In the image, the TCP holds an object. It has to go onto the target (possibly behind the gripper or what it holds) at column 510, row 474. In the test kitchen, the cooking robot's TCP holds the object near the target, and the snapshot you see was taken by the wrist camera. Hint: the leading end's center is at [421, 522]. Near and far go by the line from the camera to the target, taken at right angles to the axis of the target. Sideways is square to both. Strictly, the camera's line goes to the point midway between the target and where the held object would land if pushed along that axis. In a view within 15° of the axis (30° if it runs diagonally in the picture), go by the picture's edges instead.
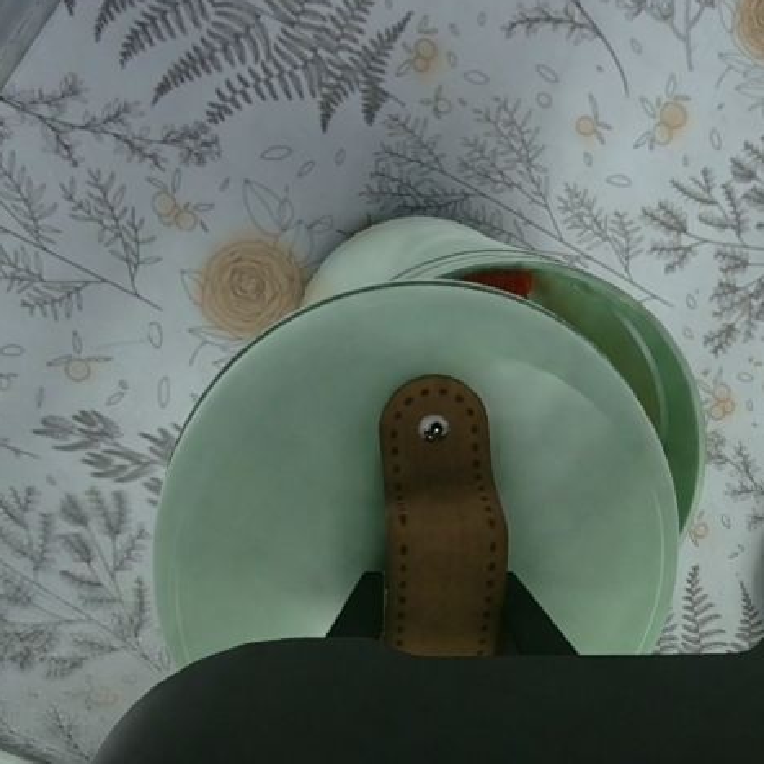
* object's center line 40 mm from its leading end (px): [436, 631]
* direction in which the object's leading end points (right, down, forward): [-0.12, -0.17, 0.98]
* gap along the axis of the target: 8 mm
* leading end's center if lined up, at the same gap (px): [520, 488]
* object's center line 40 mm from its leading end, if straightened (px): [454, 627]
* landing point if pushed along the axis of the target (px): [416, 506]
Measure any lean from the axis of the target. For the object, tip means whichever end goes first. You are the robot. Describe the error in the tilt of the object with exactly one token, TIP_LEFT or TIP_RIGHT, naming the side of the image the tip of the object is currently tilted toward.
TIP_RIGHT
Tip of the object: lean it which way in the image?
Left
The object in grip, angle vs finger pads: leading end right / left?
left
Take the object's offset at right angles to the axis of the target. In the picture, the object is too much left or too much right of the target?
Too much left
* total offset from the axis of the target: 24 mm
